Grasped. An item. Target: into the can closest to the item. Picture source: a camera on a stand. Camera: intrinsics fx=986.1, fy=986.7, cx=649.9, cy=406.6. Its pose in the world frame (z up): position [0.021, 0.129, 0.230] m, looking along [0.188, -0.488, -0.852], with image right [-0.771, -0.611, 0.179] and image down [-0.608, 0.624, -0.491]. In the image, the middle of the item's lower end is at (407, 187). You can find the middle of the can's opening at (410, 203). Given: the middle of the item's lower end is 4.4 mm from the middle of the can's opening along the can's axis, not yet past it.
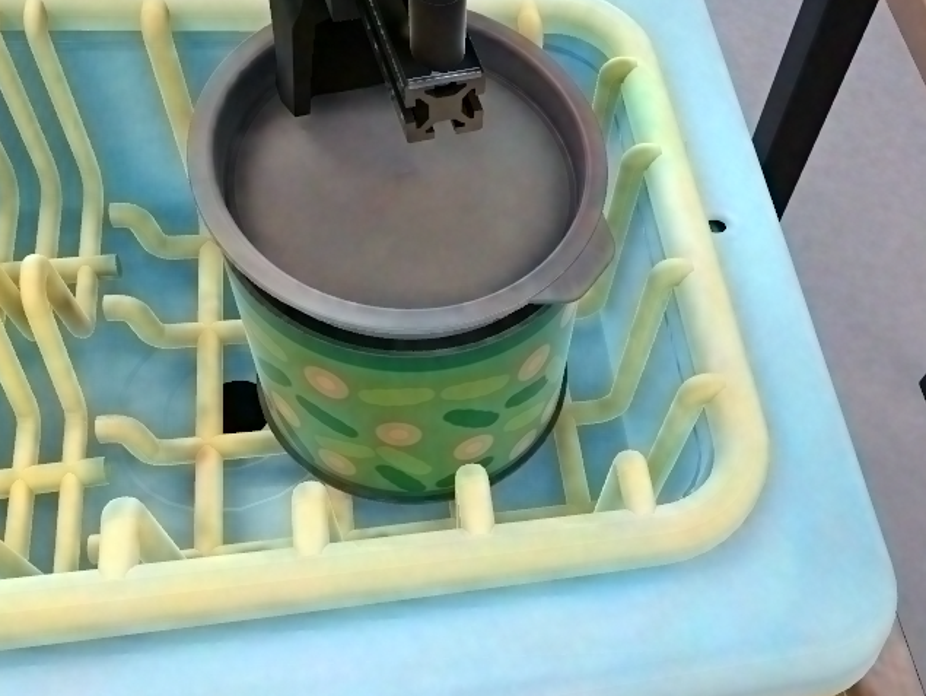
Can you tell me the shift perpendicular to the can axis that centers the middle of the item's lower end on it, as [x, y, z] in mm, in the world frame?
[0.1, -0.4, 0.0]
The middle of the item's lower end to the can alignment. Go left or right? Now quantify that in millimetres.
0.3 mm right
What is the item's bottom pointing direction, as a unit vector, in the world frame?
[0.07, -0.06, -1.00]
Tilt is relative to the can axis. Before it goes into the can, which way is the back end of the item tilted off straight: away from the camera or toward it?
The back end is tilted 5° toward the camera.
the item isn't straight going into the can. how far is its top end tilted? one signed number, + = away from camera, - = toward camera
-5°
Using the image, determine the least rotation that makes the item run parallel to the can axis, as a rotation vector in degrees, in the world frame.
[3, 4, 0]
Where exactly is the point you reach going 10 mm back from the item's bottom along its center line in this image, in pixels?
(406, 149)
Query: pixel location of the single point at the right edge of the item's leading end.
(578, 189)
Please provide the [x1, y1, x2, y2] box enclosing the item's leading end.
[224, 54, 578, 339]
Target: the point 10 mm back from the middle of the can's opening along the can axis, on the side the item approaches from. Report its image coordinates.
(408, 162)
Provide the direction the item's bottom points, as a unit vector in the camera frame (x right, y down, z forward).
[-0.20, 0.41, 0.89]
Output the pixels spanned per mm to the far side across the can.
4.5
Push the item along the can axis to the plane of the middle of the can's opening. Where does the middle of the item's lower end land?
(408, 204)
